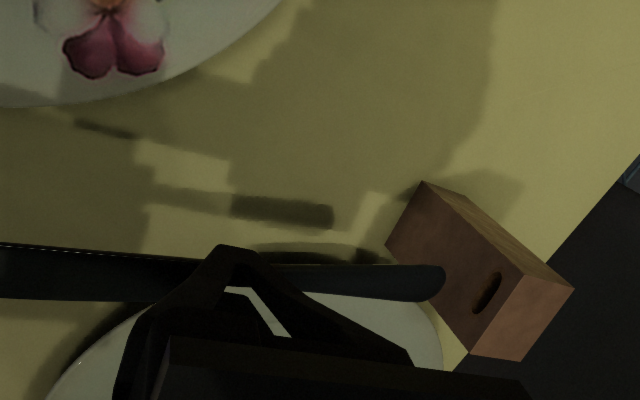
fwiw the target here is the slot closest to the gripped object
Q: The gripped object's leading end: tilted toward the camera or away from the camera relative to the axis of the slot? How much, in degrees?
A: away, 3.9 degrees
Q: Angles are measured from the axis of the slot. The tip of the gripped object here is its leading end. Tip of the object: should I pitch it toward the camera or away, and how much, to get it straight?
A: Toward, 3.9°
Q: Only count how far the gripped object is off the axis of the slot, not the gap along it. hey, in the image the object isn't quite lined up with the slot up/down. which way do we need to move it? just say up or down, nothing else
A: up
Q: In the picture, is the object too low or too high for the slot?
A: It's too low in the picture.
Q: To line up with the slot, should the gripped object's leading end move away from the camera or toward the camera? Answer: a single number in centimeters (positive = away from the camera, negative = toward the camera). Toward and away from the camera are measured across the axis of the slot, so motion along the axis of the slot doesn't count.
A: -0.4
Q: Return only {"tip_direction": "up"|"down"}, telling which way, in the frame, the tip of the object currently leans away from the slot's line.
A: {"tip_direction": "up"}
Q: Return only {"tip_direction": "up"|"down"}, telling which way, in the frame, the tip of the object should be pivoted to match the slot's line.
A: {"tip_direction": "down"}
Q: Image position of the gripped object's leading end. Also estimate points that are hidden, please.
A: [443, 284]
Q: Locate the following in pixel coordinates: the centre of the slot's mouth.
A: [486, 293]
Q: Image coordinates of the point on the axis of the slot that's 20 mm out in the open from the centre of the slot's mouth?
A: [456, 286]
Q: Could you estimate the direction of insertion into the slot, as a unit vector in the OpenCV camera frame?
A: [0.84, 0.25, 0.48]
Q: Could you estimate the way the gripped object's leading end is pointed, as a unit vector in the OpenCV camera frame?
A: [0.83, 0.12, 0.55]
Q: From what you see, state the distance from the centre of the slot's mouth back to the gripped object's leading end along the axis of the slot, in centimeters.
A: 2.5 cm
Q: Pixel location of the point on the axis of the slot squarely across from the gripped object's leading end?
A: [449, 284]
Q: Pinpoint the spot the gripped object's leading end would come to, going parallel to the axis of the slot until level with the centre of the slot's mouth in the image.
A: [480, 293]
